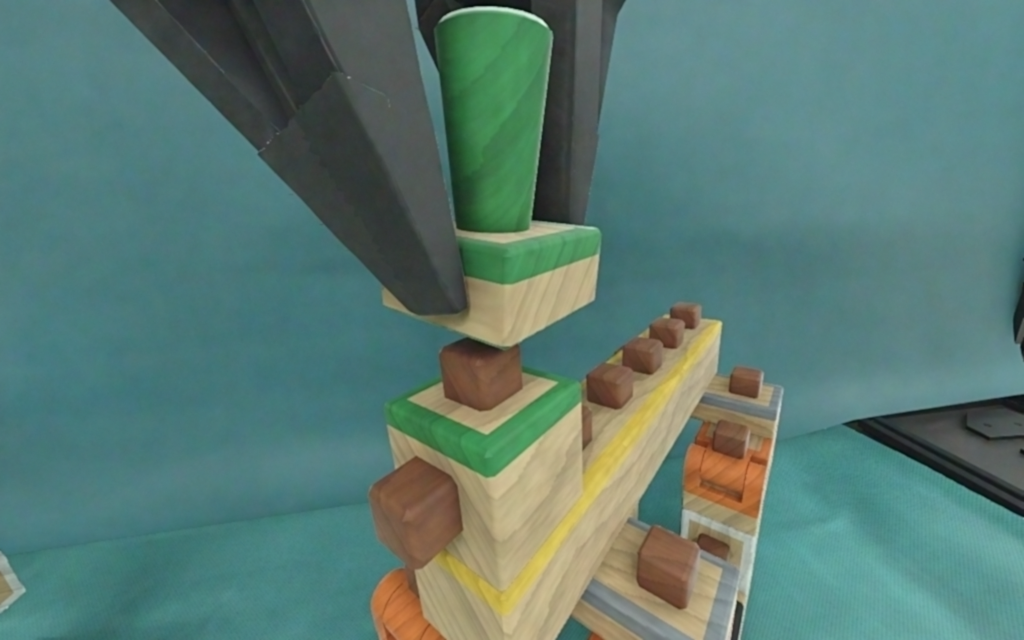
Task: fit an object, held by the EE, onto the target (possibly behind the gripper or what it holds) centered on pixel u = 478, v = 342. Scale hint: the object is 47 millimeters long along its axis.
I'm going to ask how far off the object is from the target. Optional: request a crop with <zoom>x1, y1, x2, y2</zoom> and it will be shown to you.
<zoom>300, 20, 760, 480</zoom>
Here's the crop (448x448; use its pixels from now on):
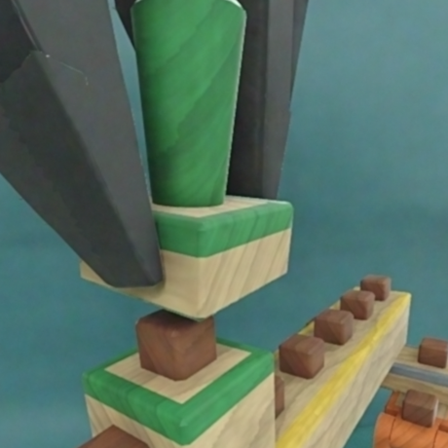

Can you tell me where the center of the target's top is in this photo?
(174, 314)

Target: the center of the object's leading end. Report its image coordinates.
(187, 278)

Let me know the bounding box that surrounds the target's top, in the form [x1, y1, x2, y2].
[132, 301, 215, 330]

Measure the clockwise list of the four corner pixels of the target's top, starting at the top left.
(132, 318), (173, 301), (215, 310), (175, 330)

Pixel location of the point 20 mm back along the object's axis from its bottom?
(188, 179)

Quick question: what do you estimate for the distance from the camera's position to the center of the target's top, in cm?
7.9 cm

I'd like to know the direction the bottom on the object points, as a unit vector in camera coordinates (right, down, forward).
[-0.02, 0.93, 0.37]

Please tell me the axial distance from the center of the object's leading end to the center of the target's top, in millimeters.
7.6

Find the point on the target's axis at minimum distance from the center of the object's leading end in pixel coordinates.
(170, 280)

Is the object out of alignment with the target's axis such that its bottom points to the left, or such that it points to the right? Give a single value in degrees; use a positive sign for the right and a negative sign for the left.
-5

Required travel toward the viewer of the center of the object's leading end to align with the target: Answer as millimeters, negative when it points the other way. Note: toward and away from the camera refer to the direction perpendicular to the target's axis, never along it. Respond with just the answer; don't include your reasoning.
+0.6

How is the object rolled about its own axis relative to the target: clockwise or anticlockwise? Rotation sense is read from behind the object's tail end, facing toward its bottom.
Anticlockwise

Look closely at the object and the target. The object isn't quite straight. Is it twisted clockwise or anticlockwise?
anticlockwise

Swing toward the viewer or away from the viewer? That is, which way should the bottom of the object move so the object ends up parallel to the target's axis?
Toward
